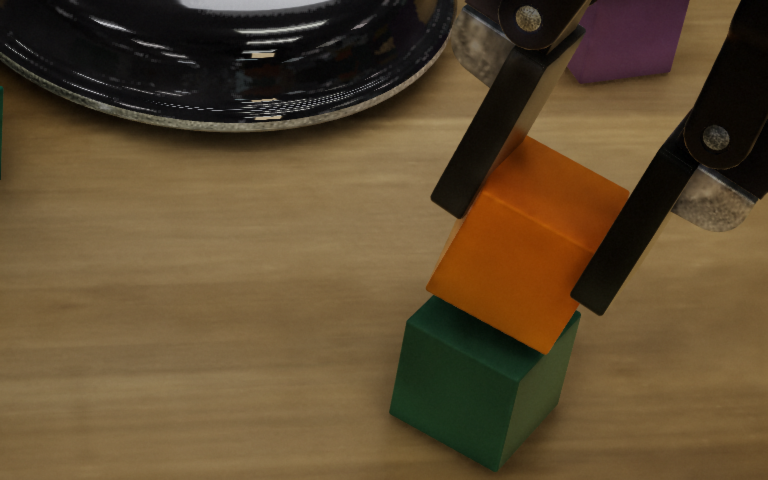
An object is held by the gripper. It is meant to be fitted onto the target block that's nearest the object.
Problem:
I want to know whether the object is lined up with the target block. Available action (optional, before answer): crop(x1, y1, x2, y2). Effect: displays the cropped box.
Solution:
crop(390, 150, 690, 450)
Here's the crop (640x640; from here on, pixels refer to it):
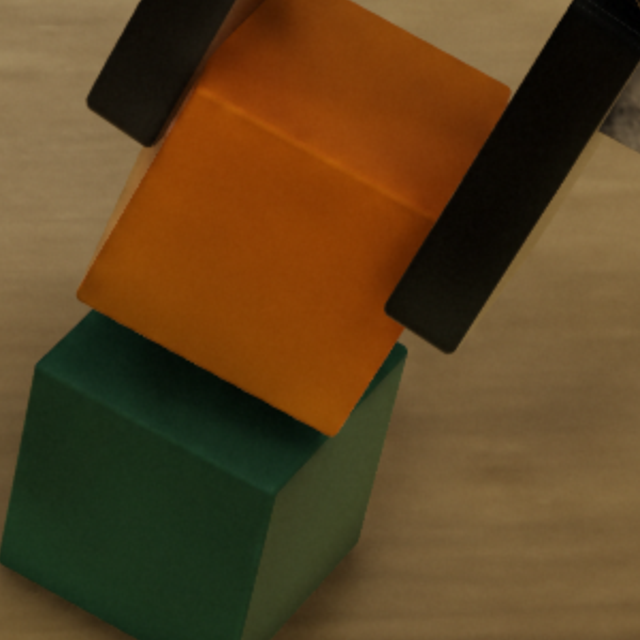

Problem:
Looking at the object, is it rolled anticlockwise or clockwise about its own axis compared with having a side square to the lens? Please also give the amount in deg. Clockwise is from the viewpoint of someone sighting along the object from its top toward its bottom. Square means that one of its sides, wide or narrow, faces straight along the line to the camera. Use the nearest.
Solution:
5.3 degrees anticlockwise

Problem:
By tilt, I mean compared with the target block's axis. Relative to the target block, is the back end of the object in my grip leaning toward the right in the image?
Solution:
Yes

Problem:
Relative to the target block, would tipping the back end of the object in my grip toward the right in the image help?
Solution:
No

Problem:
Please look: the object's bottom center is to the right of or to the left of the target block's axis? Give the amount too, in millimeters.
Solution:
0.4 mm left

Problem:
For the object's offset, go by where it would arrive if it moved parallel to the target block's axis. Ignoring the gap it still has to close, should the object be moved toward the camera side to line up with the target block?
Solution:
Yes

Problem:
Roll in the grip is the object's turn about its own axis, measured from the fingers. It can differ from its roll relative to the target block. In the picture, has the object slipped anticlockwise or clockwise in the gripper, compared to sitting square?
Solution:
anticlockwise

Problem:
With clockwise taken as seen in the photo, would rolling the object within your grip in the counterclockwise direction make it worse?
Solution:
Yes

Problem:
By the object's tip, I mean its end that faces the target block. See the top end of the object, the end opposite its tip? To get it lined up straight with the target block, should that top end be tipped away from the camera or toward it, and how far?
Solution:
Toward the camera, 5.5 degrees.

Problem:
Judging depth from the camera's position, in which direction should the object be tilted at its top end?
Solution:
Toward the camera's position

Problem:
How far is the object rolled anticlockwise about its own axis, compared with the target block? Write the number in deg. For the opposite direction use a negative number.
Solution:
16.2

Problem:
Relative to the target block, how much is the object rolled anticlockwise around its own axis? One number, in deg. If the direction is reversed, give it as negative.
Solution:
16.2

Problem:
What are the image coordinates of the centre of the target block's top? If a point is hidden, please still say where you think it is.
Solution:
x=224, y=354

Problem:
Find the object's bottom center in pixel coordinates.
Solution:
x=232, y=294

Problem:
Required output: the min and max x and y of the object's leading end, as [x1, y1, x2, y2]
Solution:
[71, 154, 386, 442]

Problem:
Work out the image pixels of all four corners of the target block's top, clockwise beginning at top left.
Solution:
x=30, y=363, x=176, y=223, x=413, y=345, x=275, y=494

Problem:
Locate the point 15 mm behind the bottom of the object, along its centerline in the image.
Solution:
x=306, y=174

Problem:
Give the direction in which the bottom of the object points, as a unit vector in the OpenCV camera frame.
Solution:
[-0.41, 0.72, 0.56]

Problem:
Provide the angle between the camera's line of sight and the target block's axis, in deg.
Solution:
49.0

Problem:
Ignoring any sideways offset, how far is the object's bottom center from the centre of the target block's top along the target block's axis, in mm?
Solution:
5.3 mm

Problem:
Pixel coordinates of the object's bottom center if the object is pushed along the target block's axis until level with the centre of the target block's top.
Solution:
x=223, y=337
